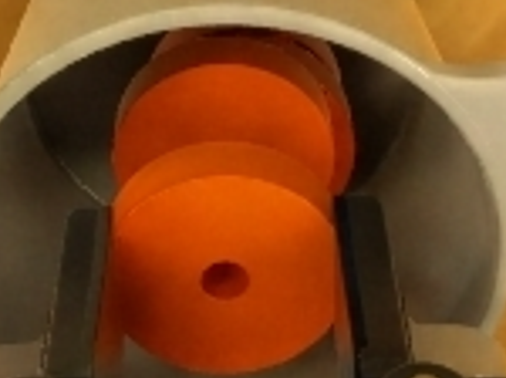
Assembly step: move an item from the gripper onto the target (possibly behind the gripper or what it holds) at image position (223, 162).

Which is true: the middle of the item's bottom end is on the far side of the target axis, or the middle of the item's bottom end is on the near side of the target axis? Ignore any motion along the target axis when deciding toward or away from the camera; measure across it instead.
far side
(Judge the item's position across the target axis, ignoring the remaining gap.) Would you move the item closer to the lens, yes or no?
Yes
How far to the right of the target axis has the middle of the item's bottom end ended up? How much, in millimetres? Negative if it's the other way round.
-0.2
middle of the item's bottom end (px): [224, 241]
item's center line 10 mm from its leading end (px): [225, 281]
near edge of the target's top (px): [221, 63]
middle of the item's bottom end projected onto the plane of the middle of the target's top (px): [222, 172]
